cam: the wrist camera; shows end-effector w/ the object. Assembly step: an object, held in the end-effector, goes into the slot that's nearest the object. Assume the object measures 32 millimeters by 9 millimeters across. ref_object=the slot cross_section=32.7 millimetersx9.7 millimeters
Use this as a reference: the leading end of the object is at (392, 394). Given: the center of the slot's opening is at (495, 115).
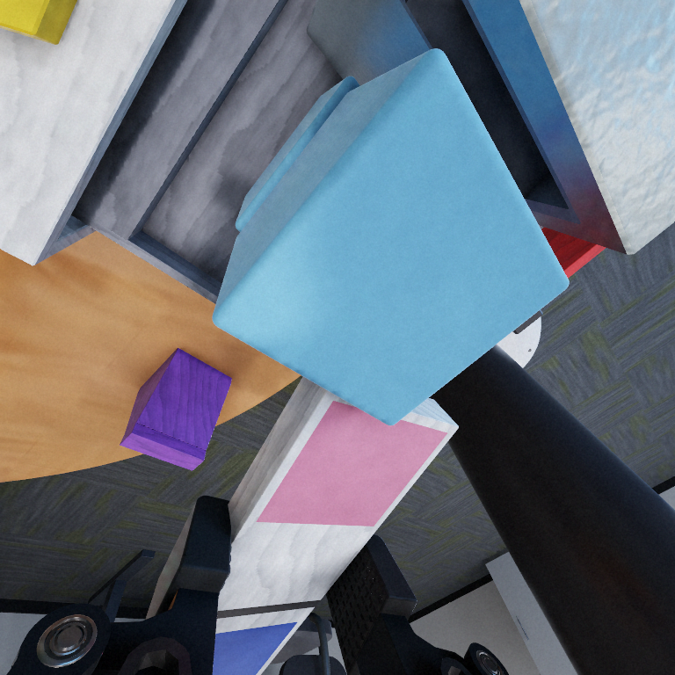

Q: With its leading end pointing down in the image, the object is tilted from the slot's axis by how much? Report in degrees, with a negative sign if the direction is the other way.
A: -13

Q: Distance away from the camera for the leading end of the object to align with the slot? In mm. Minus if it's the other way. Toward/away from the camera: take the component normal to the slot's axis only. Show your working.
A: Leading end at (392, 394), slot at (495, 115)
Gap along the axis ≈ 39.2 mm
Pushed straight in, it lands at (582, 228)
Its miss has a component of 26.0 px farther from the camera
Scale that way ≈ 3.6 px/mm
Offset = 26.0 / 3.6 = 7.2 mm
Answer: -7.2

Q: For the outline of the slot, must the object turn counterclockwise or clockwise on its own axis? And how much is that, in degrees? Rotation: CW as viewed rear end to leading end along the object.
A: Counterclockwise, 3 degrees

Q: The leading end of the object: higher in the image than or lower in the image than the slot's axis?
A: Lower

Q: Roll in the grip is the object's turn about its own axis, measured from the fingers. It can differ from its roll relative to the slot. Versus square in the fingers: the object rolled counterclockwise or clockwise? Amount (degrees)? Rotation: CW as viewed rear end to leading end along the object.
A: Clockwise, 10 degrees
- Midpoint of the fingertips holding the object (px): (284, 564)
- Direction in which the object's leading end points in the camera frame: [0.50, -0.83, -0.26]
